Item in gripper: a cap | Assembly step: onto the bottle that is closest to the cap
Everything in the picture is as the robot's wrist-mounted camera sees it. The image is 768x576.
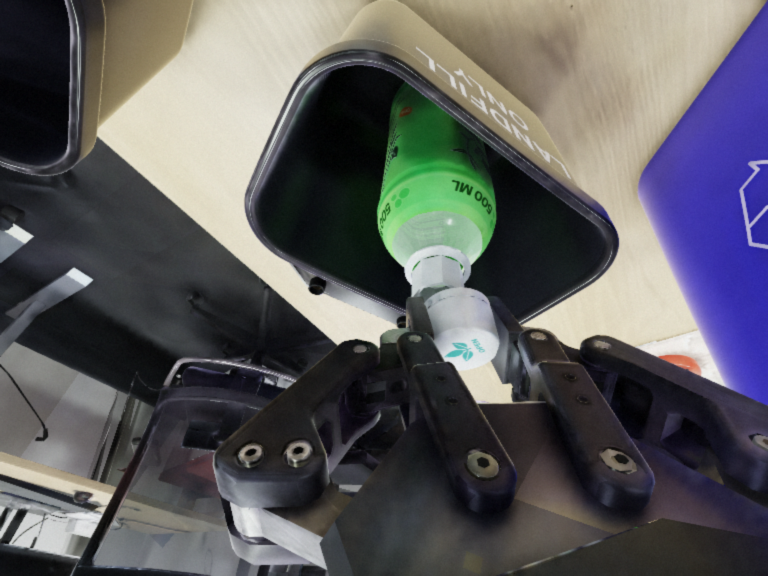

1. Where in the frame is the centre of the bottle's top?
(438, 300)

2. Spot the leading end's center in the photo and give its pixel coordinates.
(454, 311)

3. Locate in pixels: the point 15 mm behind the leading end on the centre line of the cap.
(460, 339)

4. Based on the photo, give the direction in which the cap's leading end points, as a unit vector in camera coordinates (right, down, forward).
[-0.02, -0.71, 0.70]

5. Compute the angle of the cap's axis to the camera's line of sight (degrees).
50

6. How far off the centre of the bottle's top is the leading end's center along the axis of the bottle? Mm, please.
9.1 mm

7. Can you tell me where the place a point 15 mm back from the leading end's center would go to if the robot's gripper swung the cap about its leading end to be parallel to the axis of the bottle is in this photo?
(456, 340)

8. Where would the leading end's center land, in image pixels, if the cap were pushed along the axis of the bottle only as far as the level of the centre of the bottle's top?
(453, 295)

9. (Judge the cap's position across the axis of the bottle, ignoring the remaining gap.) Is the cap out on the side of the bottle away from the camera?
No

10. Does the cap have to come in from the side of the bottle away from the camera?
No
